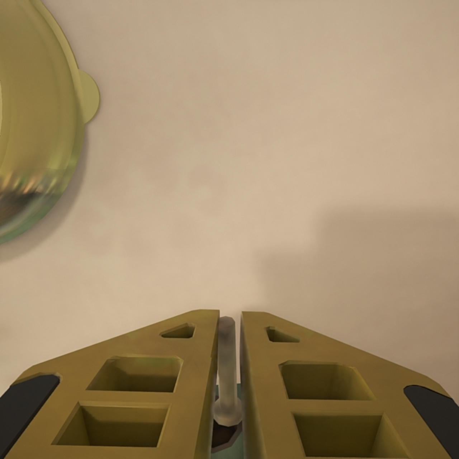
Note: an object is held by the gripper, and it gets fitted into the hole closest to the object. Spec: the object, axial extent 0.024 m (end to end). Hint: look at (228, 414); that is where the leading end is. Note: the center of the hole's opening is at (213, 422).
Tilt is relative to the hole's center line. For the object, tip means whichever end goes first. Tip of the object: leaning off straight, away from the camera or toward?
Toward
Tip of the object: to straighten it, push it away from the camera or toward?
Away
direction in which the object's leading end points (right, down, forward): [0.03, 0.91, 0.42]
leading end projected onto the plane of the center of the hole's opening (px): (230, 421)
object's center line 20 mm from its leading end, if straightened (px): (215, 366)
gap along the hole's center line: 3.5 mm
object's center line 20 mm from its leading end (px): (225, 338)
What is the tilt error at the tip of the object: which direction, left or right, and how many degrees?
Left, 11°
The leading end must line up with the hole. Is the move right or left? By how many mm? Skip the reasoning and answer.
left, 3.6 mm
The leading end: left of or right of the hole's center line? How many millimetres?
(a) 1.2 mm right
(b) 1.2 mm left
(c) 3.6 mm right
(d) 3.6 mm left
c
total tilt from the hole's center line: 20°
